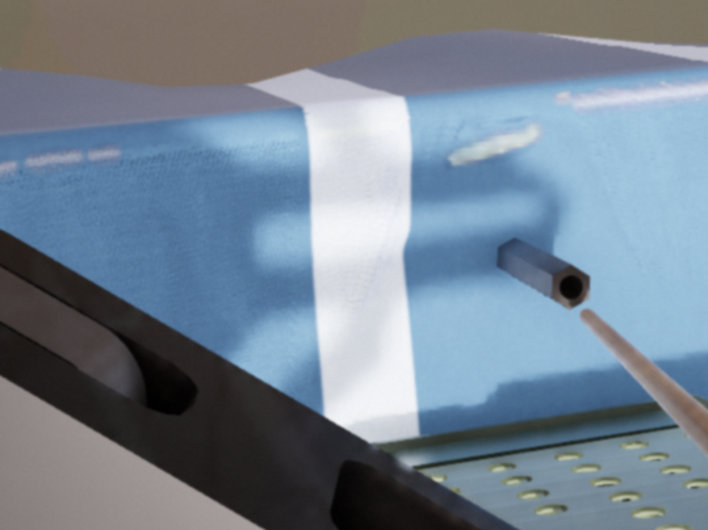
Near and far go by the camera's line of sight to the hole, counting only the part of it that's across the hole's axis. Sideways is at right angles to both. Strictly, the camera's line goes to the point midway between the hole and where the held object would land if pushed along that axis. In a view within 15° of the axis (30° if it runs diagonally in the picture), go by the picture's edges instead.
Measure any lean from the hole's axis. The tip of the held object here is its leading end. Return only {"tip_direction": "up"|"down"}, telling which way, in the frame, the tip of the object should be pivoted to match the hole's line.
{"tip_direction": "down"}
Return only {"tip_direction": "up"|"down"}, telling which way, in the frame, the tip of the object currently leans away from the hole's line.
{"tip_direction": "up"}
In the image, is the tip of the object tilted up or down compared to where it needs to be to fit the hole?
up
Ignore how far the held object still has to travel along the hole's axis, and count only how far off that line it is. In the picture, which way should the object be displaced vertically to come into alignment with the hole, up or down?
Up
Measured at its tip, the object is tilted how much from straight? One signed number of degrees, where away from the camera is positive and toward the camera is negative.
+5°
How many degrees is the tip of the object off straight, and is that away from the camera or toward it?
5°, away from the camera
